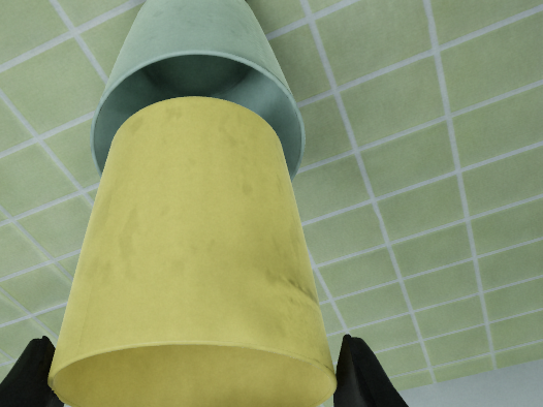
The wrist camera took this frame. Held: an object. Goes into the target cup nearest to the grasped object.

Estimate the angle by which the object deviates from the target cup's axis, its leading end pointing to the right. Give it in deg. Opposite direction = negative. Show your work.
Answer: Leading end at [196, 151]
50 mm back along its center line: [195, 284]
If it were straight, that would be at [198, 260]
The difference has a component of 3.6 px to the left
At about 3.49 px/mm, that's 3.6 / 3.49 = 1.0 mm
Its back end leans asin(1.0 / 50) = 1° that way, so its leading end points to the right
Answer: 1
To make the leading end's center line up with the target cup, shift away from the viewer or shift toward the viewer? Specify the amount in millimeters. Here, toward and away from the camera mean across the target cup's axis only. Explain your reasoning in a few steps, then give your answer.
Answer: Leading end at [196, 151], target cup at [198, 151]
Gap along the axis ≈ 7.2 mm
Pushed straight in, it lands at [196, 139]
Its miss has a component of 12.6 px toward the viewer
Scale that way ≈ 2.34 px/mm
Offset = 12.6 / 2.34 = 5.4 mm
Answer: 5.4 mm away
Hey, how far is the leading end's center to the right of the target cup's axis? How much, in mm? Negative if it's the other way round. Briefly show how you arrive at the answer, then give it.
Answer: Leading end at [196, 151], target cup at [198, 151]
Gap along the axis ≈ 7.2 mm
Pushed straight in, it lands at [196, 139]
Its miss has a component of 2.0 px to the left
Scale that way ≈ 2.86 px/mm
Offset = 2.0 / 2.86 = 0.7 mm
Answer: -0.7
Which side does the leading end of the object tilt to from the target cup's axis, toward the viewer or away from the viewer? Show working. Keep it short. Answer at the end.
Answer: Leading end at [196, 151]
50 mm back along its center line: [195, 284]
If it were straight, that would be at [198, 260]
The difference has a component of 27.2 px away from the viewer
At about 2.3 px/mm, that's 27.2 / 2.3 = 11.8 mm
Its back end leans asin(11.8 / 50) = 14° that way, so its leading end points toward the viewer
Answer: Toward
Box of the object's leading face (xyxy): [115, 92, 276, 197]
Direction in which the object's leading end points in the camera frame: [-0.01, -0.87, 0.50]
